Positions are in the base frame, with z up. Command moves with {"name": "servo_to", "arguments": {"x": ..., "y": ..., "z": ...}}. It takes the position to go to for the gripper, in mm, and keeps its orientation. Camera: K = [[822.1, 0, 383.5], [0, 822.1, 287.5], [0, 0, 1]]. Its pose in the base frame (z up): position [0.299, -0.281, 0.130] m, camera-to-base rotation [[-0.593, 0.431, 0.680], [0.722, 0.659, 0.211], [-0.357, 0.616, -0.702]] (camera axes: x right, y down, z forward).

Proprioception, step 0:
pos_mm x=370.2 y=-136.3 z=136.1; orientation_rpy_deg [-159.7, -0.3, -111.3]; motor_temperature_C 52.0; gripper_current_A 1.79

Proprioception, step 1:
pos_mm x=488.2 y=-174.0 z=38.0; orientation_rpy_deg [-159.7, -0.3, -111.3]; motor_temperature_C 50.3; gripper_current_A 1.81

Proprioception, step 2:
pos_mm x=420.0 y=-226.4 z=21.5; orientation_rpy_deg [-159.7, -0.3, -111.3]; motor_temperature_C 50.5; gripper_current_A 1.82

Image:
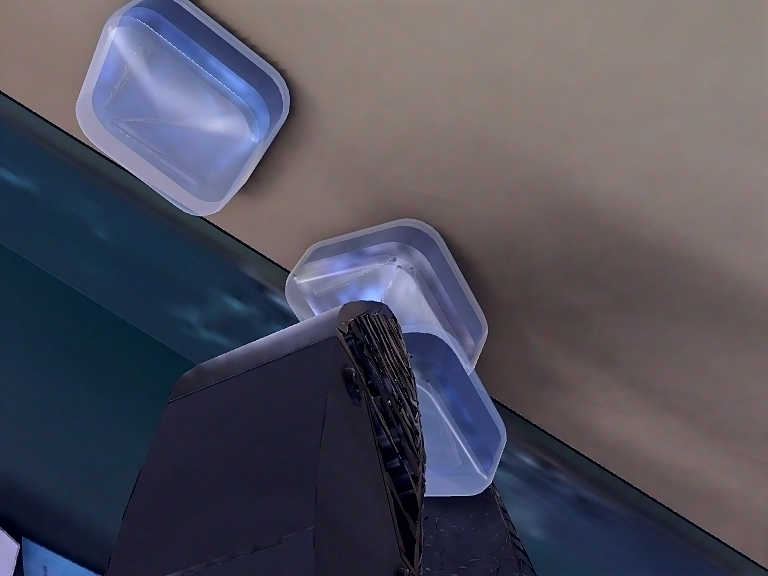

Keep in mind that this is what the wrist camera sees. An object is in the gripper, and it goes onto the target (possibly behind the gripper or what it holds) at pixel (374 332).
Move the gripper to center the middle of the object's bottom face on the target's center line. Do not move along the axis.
{"name": "servo_to", "arguments": {"x": 420.9, "y": -239.1, "z": 21.5}}

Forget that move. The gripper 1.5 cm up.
{"name": "servo_to", "arguments": {"x": 420.0, "y": -226.4, "z": 36.5}}
